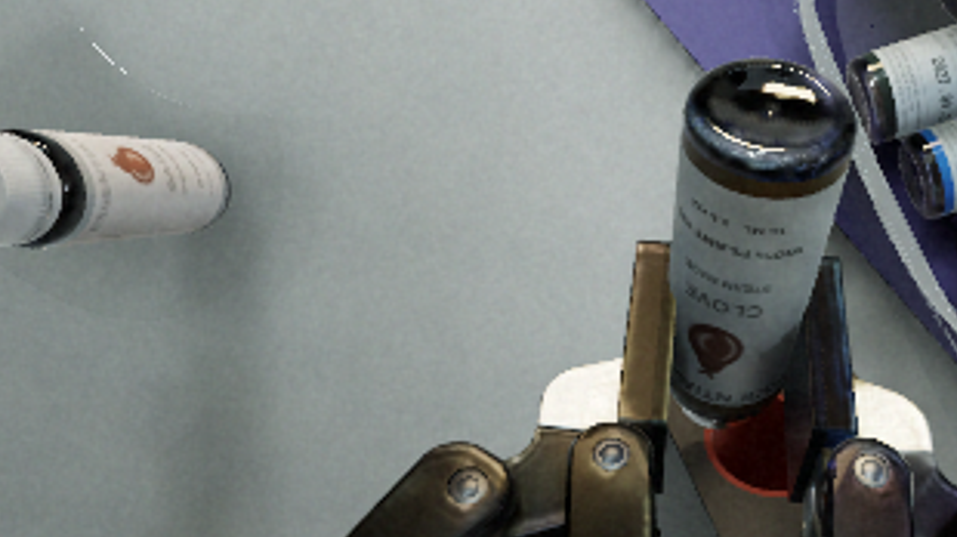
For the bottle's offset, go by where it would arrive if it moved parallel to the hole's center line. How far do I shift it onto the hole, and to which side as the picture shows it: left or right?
11.9 mm to the right
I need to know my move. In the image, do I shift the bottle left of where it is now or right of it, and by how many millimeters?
Right of it, 11.9 mm
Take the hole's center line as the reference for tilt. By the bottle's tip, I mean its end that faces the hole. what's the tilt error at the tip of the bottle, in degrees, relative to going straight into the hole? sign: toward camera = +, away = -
-7°
